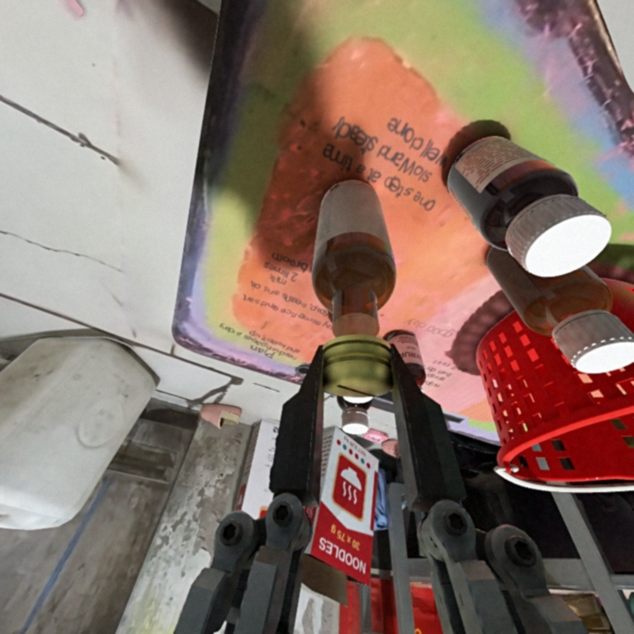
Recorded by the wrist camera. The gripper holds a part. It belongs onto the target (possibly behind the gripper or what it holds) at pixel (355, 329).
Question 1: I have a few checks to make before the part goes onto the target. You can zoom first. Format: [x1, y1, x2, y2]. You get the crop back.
[290, 290, 410, 410]
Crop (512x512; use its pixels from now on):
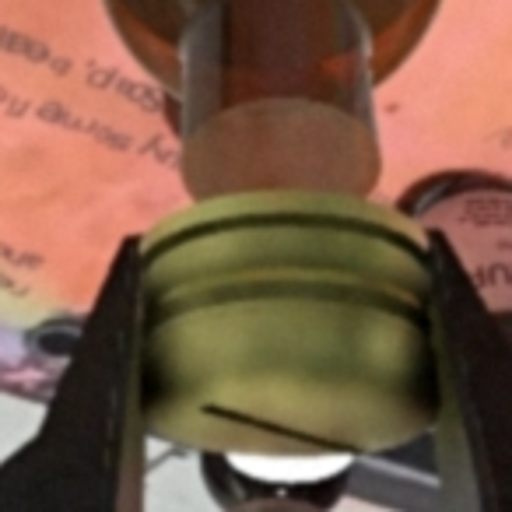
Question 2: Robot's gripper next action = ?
Tilt the part's tail end 14.1 degrees to the near side, pivoting on its leading end. Shift the part 2 mm to the near side. Then slide it straight on.
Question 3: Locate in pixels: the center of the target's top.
(279, 169)
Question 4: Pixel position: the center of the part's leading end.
(281, 249)
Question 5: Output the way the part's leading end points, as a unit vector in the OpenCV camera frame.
[0.04, -0.86, 0.51]
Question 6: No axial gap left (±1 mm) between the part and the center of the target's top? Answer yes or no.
no
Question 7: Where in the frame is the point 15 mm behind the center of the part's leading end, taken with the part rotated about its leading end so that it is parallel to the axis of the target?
(286, 373)
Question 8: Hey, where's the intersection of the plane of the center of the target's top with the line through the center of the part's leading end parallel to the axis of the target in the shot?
(278, 179)
